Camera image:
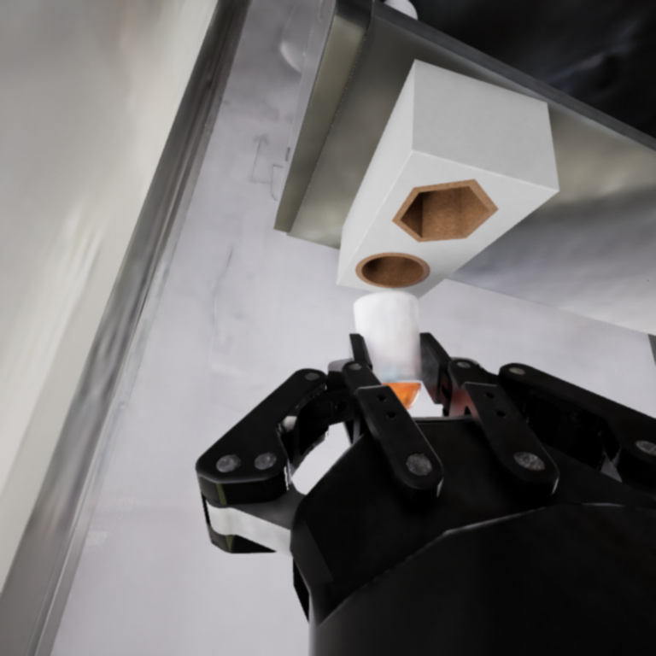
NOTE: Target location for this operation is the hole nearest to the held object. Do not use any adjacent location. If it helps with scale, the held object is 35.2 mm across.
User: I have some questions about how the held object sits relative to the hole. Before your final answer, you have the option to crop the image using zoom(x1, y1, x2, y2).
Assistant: zoom(280, 210, 490, 420)
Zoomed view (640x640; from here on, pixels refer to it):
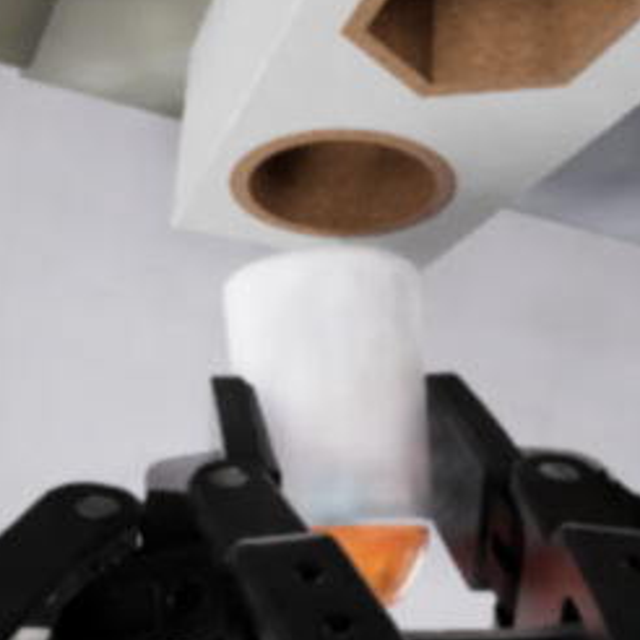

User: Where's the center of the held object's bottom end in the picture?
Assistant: (319, 276)

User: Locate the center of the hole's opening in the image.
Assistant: (340, 189)

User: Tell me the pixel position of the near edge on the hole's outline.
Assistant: (343, 139)

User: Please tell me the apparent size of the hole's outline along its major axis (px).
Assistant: 189 px

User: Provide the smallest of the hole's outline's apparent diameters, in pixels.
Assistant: 90 px

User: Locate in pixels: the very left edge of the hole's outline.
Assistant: (247, 187)

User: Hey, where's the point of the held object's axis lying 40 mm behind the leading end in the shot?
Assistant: (335, 495)

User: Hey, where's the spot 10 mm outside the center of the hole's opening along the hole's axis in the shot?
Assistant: (337, 235)

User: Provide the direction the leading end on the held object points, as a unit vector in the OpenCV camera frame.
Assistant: [-0.03, -0.97, 0.25]

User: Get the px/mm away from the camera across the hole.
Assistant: 2.5

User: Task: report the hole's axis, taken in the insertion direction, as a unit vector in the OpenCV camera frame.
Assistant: [0.11, -0.95, 0.31]

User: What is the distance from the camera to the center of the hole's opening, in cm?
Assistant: 19.6 cm

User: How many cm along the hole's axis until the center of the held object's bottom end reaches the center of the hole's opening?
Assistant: 2.20 cm

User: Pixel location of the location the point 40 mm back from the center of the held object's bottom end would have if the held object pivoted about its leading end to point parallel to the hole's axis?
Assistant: (306, 491)

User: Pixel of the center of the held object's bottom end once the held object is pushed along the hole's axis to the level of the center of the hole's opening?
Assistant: (325, 170)

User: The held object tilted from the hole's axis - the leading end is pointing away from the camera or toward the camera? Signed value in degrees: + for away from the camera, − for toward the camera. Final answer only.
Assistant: -5

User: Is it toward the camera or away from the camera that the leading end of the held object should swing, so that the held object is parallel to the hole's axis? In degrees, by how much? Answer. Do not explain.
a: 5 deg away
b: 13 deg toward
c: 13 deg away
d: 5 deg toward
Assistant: a

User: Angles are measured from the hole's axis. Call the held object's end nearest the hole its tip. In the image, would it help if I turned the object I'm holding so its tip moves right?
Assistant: Yes

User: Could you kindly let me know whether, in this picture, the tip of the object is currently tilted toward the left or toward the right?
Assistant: The tip is tilted toward the left.

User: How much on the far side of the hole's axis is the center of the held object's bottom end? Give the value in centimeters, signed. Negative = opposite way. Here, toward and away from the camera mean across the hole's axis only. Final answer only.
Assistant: -0.73

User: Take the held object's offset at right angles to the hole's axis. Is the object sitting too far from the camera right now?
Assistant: No

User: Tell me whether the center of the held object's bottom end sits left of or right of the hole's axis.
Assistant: left

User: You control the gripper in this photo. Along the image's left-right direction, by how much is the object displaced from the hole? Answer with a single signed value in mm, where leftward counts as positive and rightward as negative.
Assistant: +3.1 mm
